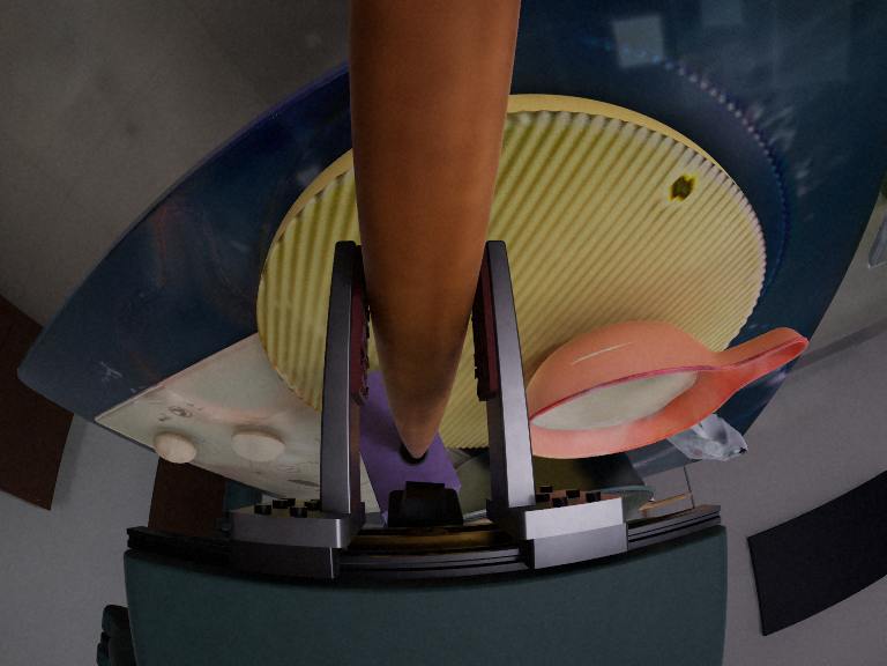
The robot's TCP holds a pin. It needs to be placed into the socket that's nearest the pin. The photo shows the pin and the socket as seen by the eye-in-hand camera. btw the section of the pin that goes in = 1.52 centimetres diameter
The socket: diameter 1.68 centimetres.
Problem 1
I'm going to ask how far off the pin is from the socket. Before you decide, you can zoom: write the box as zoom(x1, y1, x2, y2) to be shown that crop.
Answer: zoom(340, 390, 460, 510)
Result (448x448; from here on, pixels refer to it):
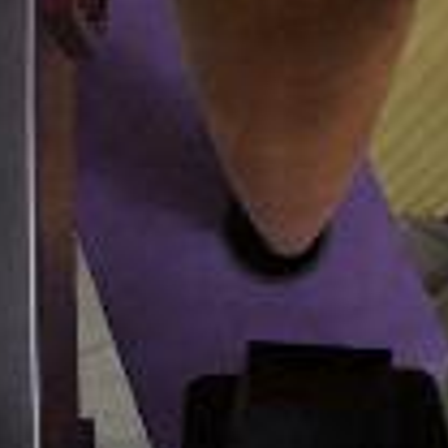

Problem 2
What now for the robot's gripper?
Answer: Swing the pin's rear end 4.5 deg farther from the camera, pivoting on its leading end. Shift the pin 2 mm left and 1 mm farther from the camera. Then slide it straight in.
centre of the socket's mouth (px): (275, 231)
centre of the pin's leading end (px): (288, 235)
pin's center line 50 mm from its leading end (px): (290, 153)
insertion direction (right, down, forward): [-0.06, 0.58, 0.81]
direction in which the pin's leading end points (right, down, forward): [-0.07, 0.51, 0.85]
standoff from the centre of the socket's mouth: 1 mm
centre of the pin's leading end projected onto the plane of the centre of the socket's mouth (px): (288, 236)
